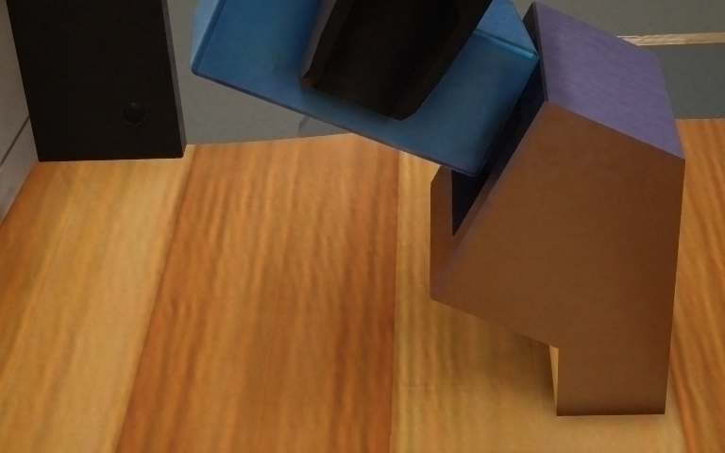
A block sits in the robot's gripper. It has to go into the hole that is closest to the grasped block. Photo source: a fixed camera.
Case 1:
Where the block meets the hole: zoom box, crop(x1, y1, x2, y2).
crop(230, 0, 650, 420)
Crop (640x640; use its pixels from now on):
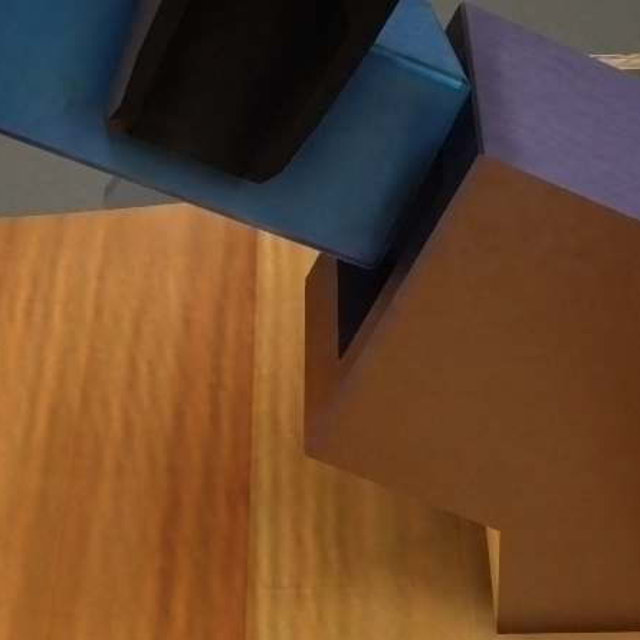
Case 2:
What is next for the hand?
Tilt the block's rear end 5° away from the camera, pivoting on its leading end. Turn it 7° clockwise, as seen from its rear end. Shift the block 10.7 mm down in the image and 4.2 mm away from the camera. Then push it straight in.
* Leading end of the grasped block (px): (408, 137)
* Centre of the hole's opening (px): (387, 215)
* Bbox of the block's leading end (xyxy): [346, 4, 478, 275]
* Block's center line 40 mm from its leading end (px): (132, 29)
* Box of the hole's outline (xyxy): [336, 71, 445, 363]
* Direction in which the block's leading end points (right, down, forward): [0.91, 0.32, 0.27]
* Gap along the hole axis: 2.7 mm
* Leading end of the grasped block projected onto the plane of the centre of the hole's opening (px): (426, 144)
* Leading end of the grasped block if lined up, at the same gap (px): (369, 208)
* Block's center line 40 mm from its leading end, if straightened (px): (132, 20)
